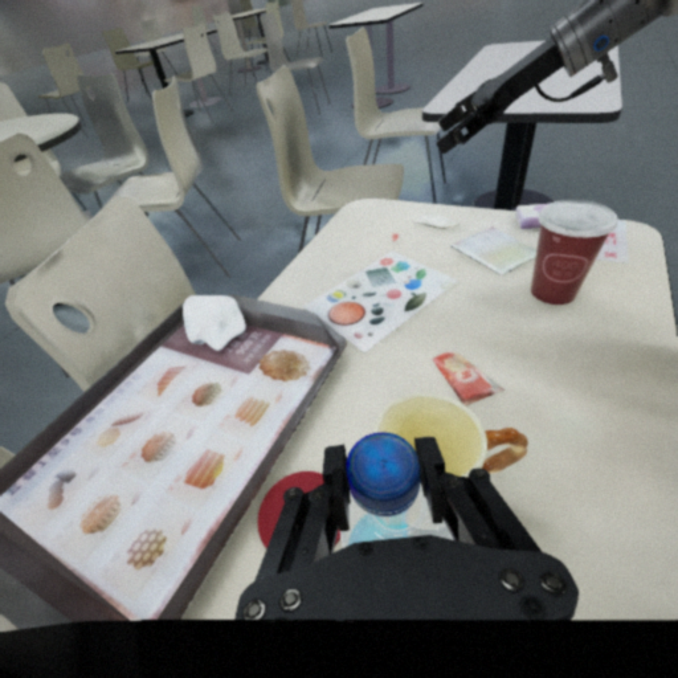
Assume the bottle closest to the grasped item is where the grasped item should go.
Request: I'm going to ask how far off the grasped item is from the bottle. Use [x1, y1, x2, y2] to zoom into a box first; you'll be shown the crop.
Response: [310, 410, 490, 590]
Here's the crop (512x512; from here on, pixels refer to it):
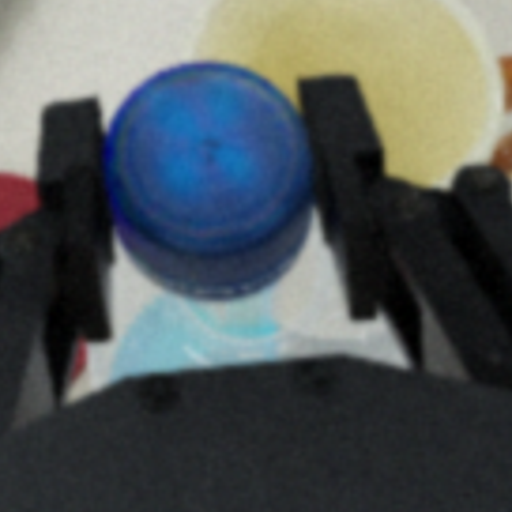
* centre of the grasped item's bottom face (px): [210, 201]
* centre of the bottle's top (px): [242, 224]
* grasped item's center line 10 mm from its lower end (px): [208, 171]
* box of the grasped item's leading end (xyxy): [111, 110, 312, 304]
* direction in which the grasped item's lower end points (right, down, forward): [0.12, 0.71, 0.70]
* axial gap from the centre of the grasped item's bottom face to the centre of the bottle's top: 23.2 mm
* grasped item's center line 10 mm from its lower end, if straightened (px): [208, 170]
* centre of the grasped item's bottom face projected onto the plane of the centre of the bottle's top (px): [215, 265]
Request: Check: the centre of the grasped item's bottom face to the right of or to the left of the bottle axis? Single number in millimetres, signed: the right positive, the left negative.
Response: -5.0
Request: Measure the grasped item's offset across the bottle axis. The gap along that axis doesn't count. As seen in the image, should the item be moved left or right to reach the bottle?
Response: Right
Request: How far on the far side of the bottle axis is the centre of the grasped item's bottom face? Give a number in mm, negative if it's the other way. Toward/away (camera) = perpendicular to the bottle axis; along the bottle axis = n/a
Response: -7.0
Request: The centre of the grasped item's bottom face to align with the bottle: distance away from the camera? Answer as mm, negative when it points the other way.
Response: 7.0
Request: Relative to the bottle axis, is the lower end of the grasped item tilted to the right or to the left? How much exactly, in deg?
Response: 0°
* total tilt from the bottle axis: 1°
